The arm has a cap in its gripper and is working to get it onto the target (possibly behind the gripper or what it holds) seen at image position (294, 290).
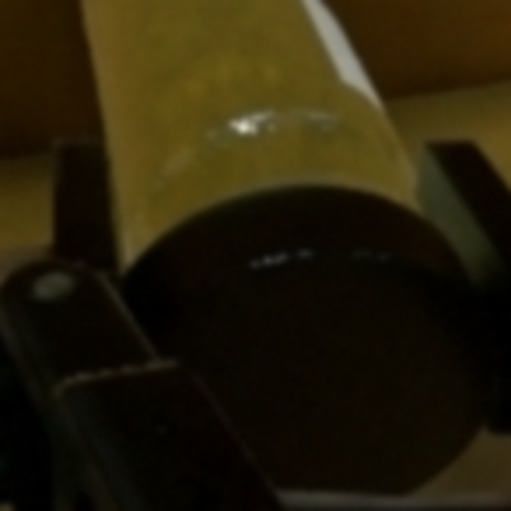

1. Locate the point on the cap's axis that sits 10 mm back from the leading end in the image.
(302, 391)

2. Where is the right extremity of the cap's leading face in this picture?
(467, 279)

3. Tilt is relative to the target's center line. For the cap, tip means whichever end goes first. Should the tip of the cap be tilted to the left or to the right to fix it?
The tip should be tilted to the left.

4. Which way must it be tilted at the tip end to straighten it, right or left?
left

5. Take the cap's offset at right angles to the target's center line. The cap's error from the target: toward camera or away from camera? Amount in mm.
Toward camera, 7.2 mm.

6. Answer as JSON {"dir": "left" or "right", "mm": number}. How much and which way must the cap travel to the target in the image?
{"dir": "right", "mm": 2.6}

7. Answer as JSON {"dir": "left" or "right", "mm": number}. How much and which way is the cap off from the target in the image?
{"dir": "left", "mm": 2.6}

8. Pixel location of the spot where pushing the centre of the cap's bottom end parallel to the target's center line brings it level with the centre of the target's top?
(262, 257)

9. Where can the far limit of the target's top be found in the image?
(325, 386)

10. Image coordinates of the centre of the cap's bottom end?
(285, 329)

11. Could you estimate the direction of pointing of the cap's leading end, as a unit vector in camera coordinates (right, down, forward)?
[-0.04, -0.55, 0.83]

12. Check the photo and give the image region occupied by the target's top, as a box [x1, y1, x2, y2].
[149, 172, 438, 393]

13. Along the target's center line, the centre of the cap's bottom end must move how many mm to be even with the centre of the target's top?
13.5 mm
